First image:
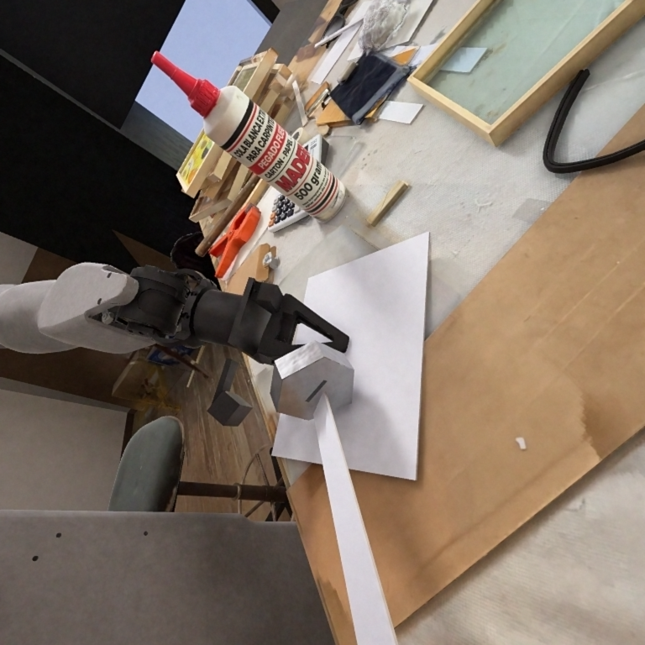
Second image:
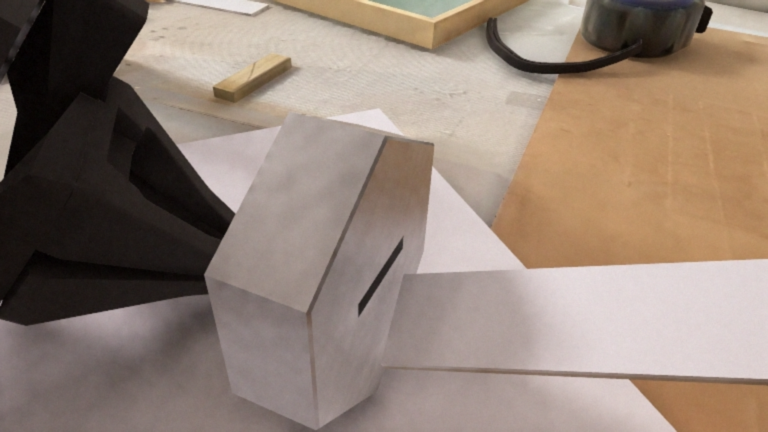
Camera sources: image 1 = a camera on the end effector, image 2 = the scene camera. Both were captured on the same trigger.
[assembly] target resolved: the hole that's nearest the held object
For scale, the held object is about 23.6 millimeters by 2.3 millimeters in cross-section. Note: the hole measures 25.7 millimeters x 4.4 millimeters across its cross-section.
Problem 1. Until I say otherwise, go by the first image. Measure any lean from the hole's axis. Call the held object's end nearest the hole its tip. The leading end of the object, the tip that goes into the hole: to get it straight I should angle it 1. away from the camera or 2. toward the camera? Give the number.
2

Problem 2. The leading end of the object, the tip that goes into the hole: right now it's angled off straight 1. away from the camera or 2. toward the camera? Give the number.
1

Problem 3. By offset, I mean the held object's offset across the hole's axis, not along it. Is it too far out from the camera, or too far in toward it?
Too far out from the camera, 9 mm.

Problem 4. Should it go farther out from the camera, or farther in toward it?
Farther in toward the camera, 9 mm.

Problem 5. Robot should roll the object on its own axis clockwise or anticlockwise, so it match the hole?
clockwise

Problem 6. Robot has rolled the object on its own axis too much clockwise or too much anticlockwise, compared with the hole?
anticlockwise

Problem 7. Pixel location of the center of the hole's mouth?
[316, 391]

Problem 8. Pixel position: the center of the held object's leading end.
[319, 403]

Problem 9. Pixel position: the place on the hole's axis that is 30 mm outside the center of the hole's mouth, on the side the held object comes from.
[329, 418]

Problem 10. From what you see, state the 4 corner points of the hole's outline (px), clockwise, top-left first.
[323, 379], [327, 381], [308, 402], [304, 401]

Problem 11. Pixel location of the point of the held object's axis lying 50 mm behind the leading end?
[328, 441]

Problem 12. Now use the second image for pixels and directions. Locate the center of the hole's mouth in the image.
[382, 274]

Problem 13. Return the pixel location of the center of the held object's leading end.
[394, 319]

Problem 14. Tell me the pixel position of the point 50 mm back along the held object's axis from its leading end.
[631, 318]

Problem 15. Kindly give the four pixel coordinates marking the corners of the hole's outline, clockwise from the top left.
[403, 235], [402, 248], [358, 317], [358, 304]

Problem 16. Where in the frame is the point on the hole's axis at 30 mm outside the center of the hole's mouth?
[507, 316]

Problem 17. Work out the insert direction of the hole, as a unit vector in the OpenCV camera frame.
[-0.91, -0.27, 0.30]

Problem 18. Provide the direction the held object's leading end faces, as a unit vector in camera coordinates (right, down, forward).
[-0.89, 0.09, 0.45]

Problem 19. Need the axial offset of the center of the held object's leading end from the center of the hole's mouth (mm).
6 mm

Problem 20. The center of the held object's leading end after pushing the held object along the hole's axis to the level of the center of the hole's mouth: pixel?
[370, 310]

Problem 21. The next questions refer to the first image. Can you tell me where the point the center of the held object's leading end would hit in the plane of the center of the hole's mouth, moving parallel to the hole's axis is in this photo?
[317, 398]
